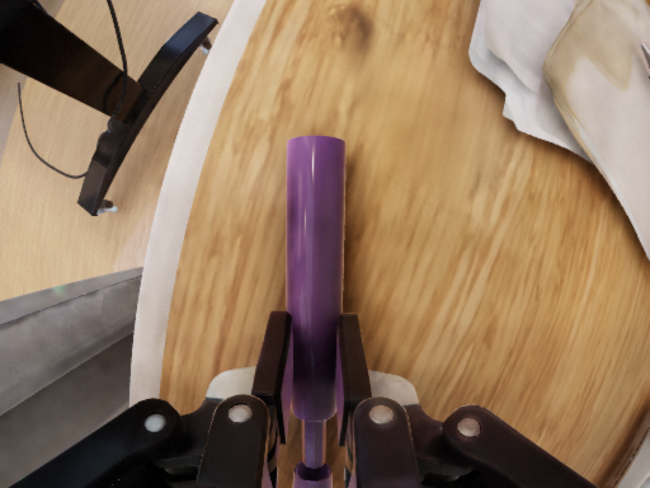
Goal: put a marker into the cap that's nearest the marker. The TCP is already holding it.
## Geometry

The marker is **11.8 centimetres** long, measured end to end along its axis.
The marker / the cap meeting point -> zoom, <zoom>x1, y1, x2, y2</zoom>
<zoom>240, 358, 370, 488</zoom>
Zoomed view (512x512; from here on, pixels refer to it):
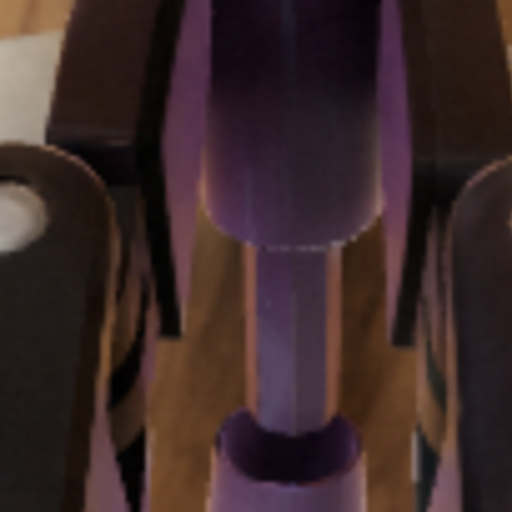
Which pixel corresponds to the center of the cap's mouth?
[288, 441]
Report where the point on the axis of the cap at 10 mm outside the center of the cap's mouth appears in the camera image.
[290, 371]
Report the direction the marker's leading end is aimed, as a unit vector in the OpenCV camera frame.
[-0.01, 1.00, 0.08]
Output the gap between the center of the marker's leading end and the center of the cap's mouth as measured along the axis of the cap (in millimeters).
3.2 mm
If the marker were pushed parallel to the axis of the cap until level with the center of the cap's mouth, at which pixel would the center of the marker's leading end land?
[292, 428]
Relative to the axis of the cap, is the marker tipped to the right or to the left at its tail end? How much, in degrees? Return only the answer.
Left, 1°
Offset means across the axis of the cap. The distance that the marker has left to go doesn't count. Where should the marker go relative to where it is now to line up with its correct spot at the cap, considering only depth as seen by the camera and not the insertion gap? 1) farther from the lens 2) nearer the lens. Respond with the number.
2
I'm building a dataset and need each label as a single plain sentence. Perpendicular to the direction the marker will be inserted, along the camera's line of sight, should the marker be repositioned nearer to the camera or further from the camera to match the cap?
It should be repositioned nearer to the camera.
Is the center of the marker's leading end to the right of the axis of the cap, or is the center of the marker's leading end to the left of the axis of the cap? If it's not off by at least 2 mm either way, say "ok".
ok
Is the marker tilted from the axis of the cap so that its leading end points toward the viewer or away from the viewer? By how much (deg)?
Away, 1°
